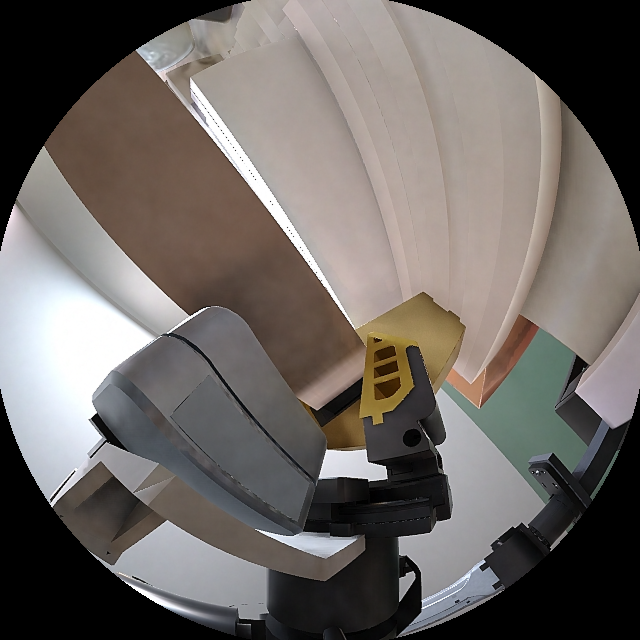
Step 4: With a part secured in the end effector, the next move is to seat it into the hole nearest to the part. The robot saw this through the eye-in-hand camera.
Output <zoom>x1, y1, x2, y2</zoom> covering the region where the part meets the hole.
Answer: <zoom>100, 90, 480, 470</zoom>
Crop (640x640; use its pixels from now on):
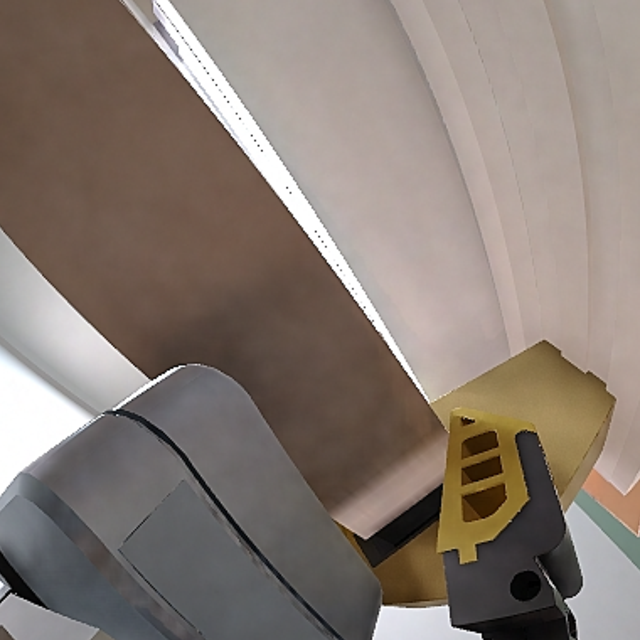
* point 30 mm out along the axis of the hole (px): (396, 479)
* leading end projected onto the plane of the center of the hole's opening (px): (412, 494)
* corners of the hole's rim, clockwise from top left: (364, 530), (463, 451), (485, 475), (382, 557)
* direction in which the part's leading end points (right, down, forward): [0.51, 0.61, 0.61]

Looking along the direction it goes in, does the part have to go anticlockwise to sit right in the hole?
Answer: Yes

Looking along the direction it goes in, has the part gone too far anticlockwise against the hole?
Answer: No

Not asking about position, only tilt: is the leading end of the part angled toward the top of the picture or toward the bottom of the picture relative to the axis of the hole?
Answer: down

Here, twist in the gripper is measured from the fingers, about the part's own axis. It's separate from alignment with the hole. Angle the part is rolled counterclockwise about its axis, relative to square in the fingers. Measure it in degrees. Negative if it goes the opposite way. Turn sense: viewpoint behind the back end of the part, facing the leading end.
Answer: +26

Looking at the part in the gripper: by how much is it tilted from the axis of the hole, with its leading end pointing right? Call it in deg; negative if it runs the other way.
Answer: +7

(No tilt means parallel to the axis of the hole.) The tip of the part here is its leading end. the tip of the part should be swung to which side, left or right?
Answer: left
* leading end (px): (409, 491)

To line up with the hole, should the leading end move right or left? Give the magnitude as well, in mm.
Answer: right, 4 mm

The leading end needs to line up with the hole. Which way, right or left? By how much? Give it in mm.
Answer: right, 4 mm

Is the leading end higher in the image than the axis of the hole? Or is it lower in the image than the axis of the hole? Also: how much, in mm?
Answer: higher, 5 mm
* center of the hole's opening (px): (423, 504)
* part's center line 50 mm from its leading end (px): (336, 420)
